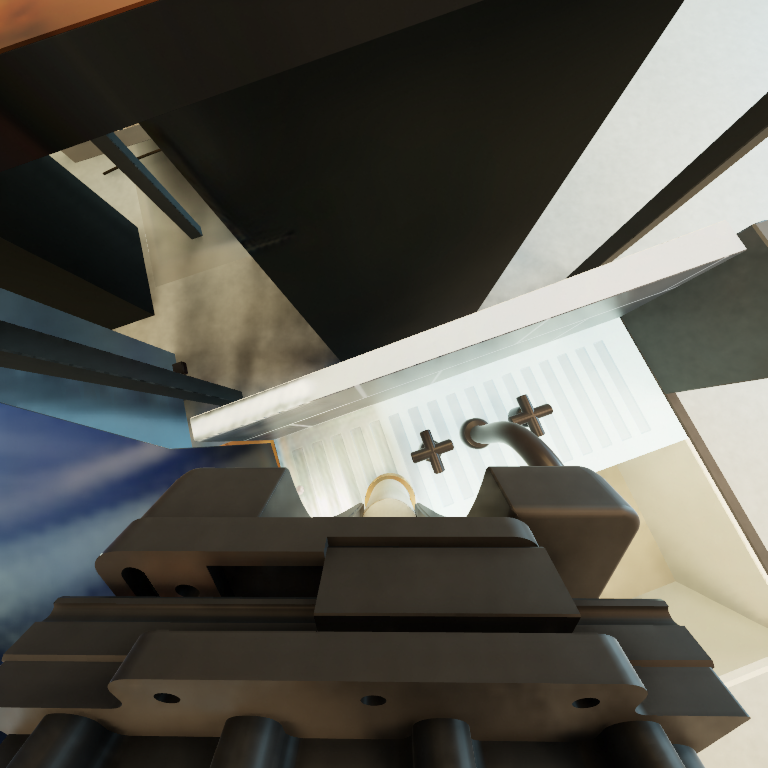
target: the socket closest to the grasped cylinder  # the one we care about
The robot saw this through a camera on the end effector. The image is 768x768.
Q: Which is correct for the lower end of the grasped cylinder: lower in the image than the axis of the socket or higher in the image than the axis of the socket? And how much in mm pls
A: higher, 2.9 mm
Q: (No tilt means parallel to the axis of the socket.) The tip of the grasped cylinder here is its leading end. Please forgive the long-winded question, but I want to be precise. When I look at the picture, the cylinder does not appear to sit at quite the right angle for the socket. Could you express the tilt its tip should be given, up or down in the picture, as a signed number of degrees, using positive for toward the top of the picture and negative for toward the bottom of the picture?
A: +3°
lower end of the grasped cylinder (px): (389, 498)
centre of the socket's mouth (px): (390, 502)
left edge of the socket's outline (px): (369, 501)
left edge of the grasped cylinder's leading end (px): (371, 498)
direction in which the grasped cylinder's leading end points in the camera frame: [0.02, 0.24, 0.97]
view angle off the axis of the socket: 13 degrees
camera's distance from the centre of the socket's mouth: 23.3 cm
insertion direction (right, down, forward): [0.04, 0.19, 0.98]
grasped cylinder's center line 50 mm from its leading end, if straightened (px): (388, 517)
